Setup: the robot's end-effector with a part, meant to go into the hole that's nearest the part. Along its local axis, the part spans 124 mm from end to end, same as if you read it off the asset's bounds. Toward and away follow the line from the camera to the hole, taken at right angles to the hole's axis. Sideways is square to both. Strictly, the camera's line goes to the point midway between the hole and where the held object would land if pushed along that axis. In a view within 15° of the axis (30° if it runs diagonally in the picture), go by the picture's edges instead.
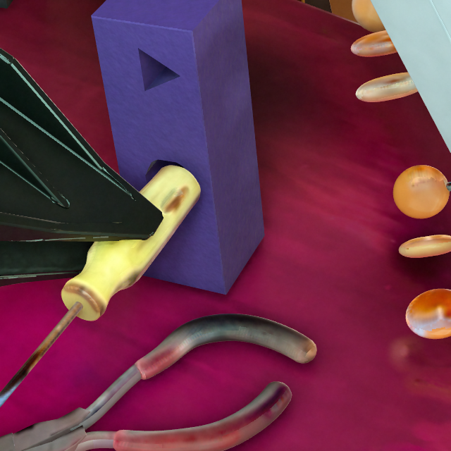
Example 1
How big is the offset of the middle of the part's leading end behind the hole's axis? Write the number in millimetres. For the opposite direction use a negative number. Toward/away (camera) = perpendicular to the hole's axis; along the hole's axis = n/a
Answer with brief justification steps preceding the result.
Leading end at [181, 182], hole at [171, 183]
Gap along the axis ≈ 1.7 mm
Pushed straight in, it lands at [183, 179]
Its miss has a component of 9.9 px toward the viewer
Scale that way ≈ 1.92 px/mm
Offset = 9.9 / 1.92 = 5.2 mm
Answer: -5.2

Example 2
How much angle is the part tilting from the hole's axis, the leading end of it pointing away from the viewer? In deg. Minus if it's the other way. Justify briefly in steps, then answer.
Leading end at [181, 182]
50 mm back along its center line: [106, 272]
If it were straight, that would be at [115, 269]
The difference has a component of 8.2 px away from the viewer
At about 1.9 px/mm, that's 8.2 / 1.9 = 4.3 mm
Its tail end leans asin(4.3 / 50) = 5° that way, so its leading end points toward the viewer
Answer: -5
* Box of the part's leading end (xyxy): [160, 163, 202, 201]
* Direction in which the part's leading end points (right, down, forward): [0.48, -0.62, 0.62]
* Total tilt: 5°
